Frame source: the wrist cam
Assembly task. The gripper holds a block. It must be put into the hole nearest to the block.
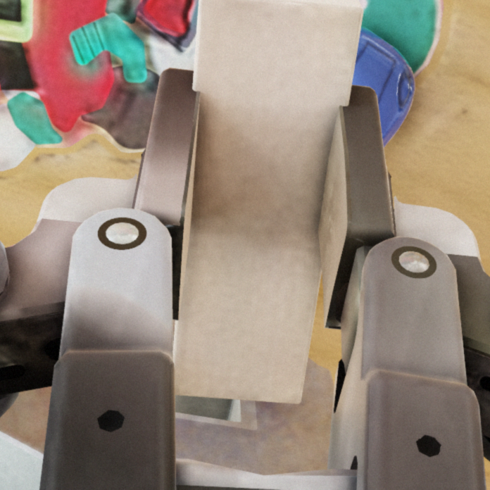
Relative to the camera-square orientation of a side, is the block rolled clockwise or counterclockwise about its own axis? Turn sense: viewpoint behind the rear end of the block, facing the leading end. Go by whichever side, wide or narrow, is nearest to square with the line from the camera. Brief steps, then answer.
Across its leading end, its midline runs from (172, 372) to (298, 381)
Square to the camera, that would run from (173, 370) to (298, 384)
So it's rolled about 3° counterclockwise
Final answer: Counterclockwise

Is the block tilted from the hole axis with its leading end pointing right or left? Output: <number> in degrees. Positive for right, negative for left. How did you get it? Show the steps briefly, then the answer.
Leading end at (236, 377)
50 mm back along its center line: (264, 140)
If it were straight, that would be at (294, 132)
The difference has a component of 29.1 px left
At about 5.76 px/mm, that's 29.1 / 5.76 = 5.1 mm
Its rear end leans asin(5.1 / 50) = 6° that way, so its leading end points right
Final answer: 6

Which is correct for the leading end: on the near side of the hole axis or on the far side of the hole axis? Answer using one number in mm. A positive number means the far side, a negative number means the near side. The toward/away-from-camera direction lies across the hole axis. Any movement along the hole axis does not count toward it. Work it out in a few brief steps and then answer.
Leading end at (236, 377), hole at (175, 389)
Gap along the axis ≈ 9.5 mm
Pushed straight in, it lands at (226, 418)
Its miss has a component of 17.3 px to the near side
Scale that way ≈ 2.58 px/mm
Offset = 17.3 / 2.58 = 6.7 mm
Final answer: -6.7

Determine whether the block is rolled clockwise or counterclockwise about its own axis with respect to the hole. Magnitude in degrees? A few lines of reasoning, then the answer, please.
Across its leading end, its midline runs from (172, 372) to (298, 381)
Matched to the hole, that would run from (172, 373) to (298, 381)
So it's rolled about 1° clockwise
Final answer: 1° clockwise

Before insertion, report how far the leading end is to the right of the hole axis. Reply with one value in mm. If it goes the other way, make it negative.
11.3

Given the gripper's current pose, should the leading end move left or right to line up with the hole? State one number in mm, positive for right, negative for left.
-11.3

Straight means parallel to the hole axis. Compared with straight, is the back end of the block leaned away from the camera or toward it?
Toward the camera

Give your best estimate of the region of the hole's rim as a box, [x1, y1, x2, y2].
[103, 359, 241, 422]

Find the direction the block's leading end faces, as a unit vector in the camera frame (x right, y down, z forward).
[-0.12, 0.88, 0.45]
